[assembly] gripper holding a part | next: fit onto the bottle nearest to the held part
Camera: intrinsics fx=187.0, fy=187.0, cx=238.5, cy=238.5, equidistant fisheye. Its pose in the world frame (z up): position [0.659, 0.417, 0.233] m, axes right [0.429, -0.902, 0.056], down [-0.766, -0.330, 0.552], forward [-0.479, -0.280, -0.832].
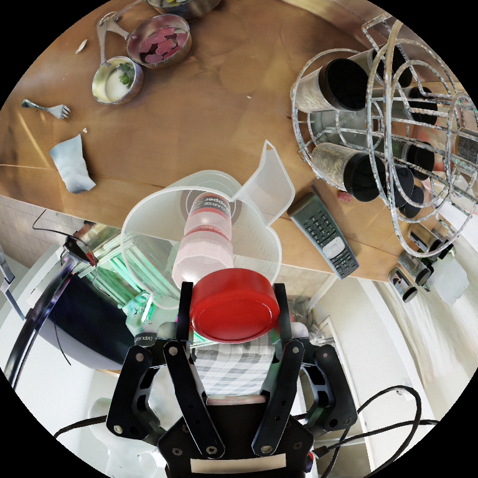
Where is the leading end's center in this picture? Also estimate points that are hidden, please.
[232, 299]
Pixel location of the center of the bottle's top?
[202, 278]
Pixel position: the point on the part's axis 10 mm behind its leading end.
[233, 311]
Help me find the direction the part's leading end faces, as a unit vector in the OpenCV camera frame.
[-0.10, -0.48, 0.87]
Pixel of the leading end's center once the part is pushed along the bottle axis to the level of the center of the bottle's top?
[231, 275]
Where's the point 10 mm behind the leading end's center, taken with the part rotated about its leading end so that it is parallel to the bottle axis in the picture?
[232, 311]
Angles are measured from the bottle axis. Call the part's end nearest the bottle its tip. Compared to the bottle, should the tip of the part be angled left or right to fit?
Right.
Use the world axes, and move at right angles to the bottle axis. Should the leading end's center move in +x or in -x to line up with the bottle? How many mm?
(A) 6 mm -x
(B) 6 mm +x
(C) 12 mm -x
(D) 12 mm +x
C
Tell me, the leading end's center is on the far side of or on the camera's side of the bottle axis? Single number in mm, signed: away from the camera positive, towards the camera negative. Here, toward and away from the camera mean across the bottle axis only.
-5
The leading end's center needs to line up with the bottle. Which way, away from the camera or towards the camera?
away
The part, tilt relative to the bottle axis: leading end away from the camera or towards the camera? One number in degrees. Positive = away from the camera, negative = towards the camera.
5
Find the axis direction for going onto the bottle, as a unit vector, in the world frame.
[0.00, 0.00, -1.00]
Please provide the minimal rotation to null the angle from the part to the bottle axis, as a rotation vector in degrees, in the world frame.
[0, -6, 0]
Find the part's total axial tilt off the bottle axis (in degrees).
6
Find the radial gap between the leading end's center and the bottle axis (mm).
22
